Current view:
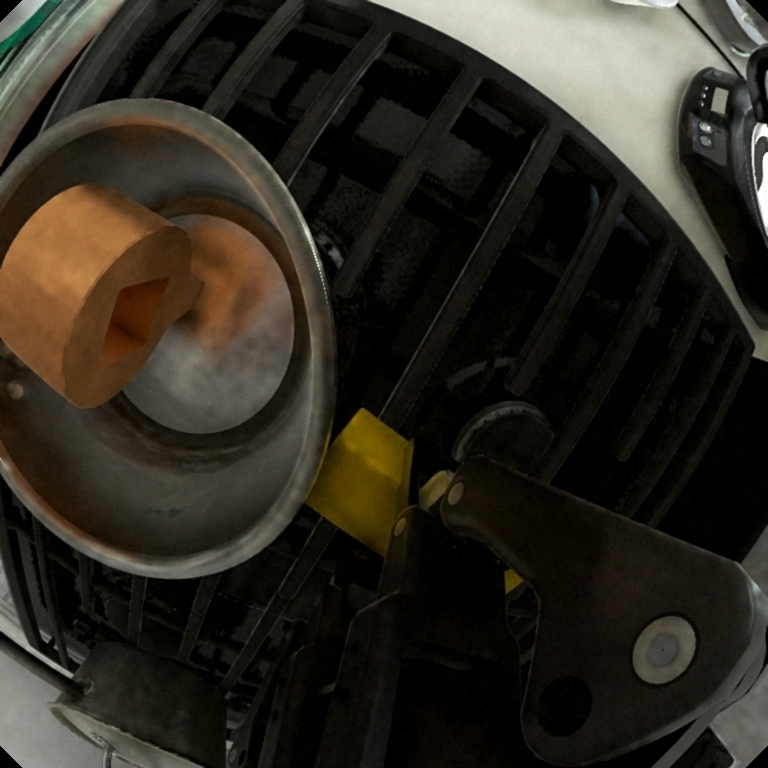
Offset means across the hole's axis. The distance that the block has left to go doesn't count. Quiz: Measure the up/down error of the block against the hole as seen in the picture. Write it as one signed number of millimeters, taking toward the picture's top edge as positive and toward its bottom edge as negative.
-2.0 mm

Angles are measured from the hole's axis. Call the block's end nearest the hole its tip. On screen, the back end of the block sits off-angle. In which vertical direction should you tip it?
Up

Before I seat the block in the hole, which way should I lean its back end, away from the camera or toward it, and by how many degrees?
Away from the camera, by 12 degrees.

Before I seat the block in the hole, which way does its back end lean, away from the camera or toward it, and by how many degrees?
Toward the camera, by 12 degrees.

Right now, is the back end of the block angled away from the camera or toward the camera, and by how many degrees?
Toward the camera, 12 degrees
